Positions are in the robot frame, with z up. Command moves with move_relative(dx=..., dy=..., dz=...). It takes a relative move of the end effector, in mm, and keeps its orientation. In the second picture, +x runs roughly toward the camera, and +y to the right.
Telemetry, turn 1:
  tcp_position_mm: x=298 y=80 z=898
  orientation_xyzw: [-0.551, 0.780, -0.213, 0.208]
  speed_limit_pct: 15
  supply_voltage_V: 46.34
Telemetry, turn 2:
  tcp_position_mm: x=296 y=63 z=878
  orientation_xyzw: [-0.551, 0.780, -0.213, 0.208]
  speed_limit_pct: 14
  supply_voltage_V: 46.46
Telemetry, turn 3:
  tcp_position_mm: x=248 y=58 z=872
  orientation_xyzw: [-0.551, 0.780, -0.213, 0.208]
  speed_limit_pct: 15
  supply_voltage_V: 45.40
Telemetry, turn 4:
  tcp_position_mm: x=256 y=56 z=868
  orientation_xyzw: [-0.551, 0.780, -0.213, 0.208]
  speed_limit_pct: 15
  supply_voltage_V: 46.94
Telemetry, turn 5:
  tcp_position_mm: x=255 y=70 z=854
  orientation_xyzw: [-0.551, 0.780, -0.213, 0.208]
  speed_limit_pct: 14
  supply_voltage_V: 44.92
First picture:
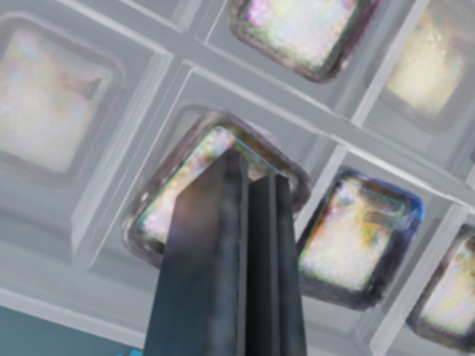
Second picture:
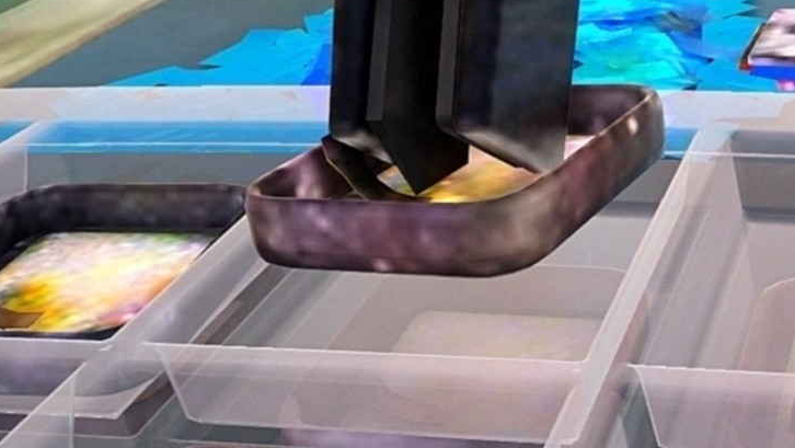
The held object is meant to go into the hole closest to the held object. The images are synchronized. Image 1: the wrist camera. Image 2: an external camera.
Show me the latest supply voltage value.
44.92 V
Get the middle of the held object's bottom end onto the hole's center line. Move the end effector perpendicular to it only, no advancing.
move_relative(dx=-2, dy=-2, dz=0)
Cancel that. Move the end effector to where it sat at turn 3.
move_relative(dx=-7, dy=-12, dz=18)
